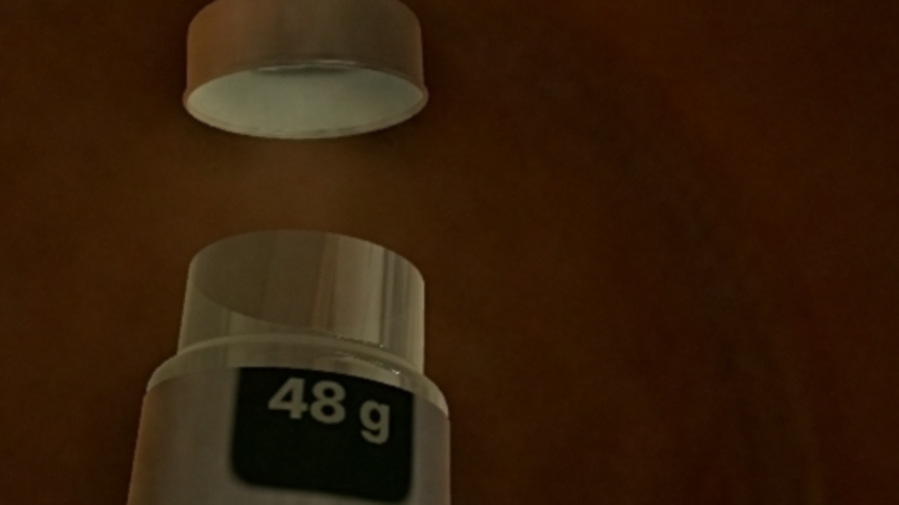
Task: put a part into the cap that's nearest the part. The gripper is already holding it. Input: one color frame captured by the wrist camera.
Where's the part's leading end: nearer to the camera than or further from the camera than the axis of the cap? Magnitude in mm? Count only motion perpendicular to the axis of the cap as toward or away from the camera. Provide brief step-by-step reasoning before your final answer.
Leading end at (306, 283), cap at (305, 104)
Gap along the axis ≈ 30.6 mm
Pushed straight in, it lands at (302, 92)
Its miss has a component of 11.3 px nearer to the camera
Scale that way ≈ 1.93 px/mm
Offset = 11.3 / 1.93 = 5.9 mm
Answer: nearer, 5.9 mm
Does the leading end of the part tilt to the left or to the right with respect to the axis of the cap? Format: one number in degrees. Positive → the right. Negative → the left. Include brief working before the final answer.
Leading end at (306, 283)
30 mm back along its center line: (290, 484)
If it were straight, that would be at (309, 490)
The difference has a component of 18.4 px to the left
At about 7.09 px/mm, that's 18.4 / 7.09 = 2.6 mm
Its tail end leans asin(2.6 / 30) = 5° that way, so its leading end points to the right
Answer: 5
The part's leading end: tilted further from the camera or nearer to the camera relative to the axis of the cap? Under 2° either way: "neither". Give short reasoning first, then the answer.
If it were straight, the part would be seen about 82° from end-on
It's seen about 66° from end-on
Its tail end leans 82 - 66 = 16° nearer to the camera, so its leading end points further from the camera
Answer: further
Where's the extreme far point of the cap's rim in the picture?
(305, 137)
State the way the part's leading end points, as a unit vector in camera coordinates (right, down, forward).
[0.08, -0.85, 0.52]
